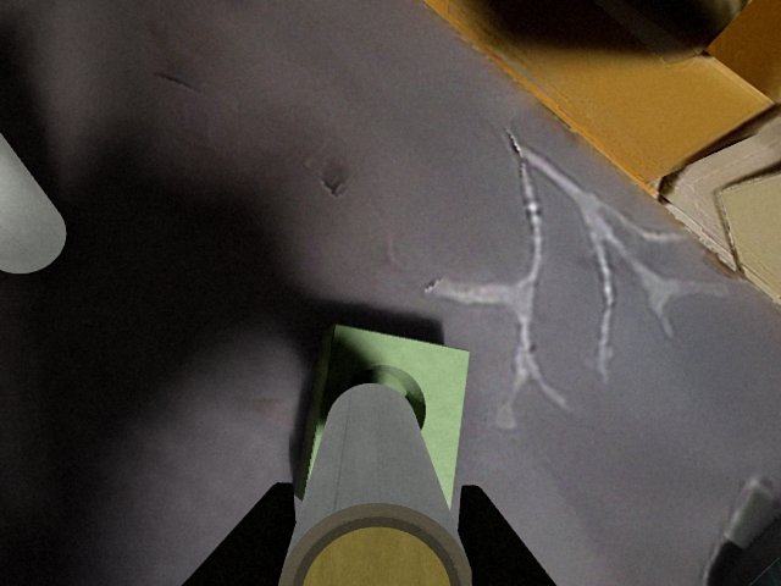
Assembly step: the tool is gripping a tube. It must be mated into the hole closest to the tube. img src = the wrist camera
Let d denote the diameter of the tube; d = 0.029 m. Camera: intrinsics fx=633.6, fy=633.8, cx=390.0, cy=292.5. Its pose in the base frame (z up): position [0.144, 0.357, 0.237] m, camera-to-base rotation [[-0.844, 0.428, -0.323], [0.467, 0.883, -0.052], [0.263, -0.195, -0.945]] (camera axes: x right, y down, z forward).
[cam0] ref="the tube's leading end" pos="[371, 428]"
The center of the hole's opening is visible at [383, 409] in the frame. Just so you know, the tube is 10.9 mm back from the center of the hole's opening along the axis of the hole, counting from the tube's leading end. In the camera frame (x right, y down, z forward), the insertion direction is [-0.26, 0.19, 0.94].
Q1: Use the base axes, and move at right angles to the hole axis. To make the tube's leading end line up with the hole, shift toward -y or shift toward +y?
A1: -y
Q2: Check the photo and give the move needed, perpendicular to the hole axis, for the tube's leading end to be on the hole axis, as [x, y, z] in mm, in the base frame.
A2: [-9.1, -2.2, 0.0]
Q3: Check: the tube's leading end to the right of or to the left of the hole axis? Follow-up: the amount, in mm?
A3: 7 mm left
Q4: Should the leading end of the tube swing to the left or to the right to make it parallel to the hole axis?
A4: Left
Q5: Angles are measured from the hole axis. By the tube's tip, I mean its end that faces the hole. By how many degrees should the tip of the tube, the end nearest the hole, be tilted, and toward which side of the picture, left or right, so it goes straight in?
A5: 13° to the left
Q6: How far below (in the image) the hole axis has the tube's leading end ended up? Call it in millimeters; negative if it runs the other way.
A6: 6
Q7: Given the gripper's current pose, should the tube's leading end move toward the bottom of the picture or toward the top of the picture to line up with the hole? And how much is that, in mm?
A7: 6 mm up
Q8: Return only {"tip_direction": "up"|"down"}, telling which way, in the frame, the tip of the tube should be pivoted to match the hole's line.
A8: {"tip_direction": "down"}
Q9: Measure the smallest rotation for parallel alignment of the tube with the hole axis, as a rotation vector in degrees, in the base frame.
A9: [5, -17, 0]
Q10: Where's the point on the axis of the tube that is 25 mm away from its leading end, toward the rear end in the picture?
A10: [372, 449]
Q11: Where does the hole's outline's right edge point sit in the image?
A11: [425, 409]
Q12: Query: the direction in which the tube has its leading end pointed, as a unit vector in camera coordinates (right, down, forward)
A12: [-0.04, -0.02, 1.00]
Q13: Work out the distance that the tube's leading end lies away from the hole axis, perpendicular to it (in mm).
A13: 9
